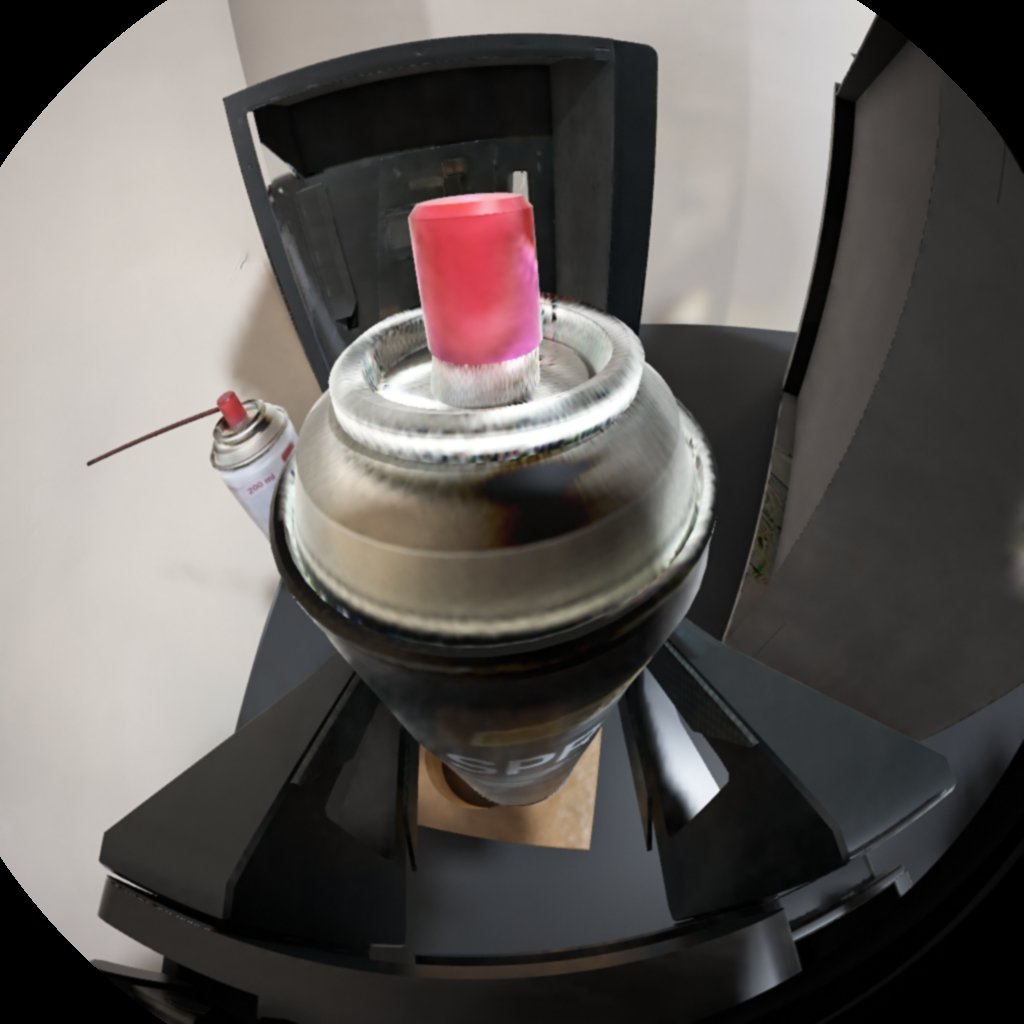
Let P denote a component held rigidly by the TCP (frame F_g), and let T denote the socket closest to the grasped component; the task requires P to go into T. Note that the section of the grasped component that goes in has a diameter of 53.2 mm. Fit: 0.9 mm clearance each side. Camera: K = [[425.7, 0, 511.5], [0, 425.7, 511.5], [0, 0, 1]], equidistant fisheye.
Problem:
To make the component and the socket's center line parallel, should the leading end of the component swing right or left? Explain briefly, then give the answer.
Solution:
Leading end at (516, 748)
50 mm back along its center line: (514, 720)
If it were straight, that would be at (501, 730)
The difference has a component of 12.7 px right
At about 3.04 px/mm, that's 12.7 / 3.04 = 4.2 mm
Its tail end leans asin(4.2 / 50) = 5° that way, so its leading end points left
Answer: Right
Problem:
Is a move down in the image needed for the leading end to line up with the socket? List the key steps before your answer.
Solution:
Leading end at (516, 748), socket at (476, 756)
Gap along the axis ≈ 26.7 mm
Pushed straight in, it lands at (522, 754)
Its miss has a component of 2.1 px up in the image
Scale that way ≈ 1.91 px/mm
Offset = 2.1 / 1.91 = 1.1 mm
Answer: Yes
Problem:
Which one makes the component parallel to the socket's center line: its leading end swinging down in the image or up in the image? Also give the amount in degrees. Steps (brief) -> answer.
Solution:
Leading end at (516, 748)
50 mm back along its center line: (514, 720)
If it were straight, that would be at (501, 730)
The difference has a component of 10.4 px up in the image
At about 2.89 px/mm, that's 10.4 / 2.89 = 3.6 mm
Its tail end leans asin(3.6 / 50) = 4° that way, so its leading end points down in the image
Answer: Up, 4 degrees
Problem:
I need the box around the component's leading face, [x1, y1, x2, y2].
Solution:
[457, 692, 576, 806]
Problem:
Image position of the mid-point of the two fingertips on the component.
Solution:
(508, 611)
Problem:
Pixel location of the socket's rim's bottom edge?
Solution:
(475, 809)
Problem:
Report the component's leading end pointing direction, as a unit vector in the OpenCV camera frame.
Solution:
[0.02, 0.68, 0.73]
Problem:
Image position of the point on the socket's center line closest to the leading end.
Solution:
(465, 750)
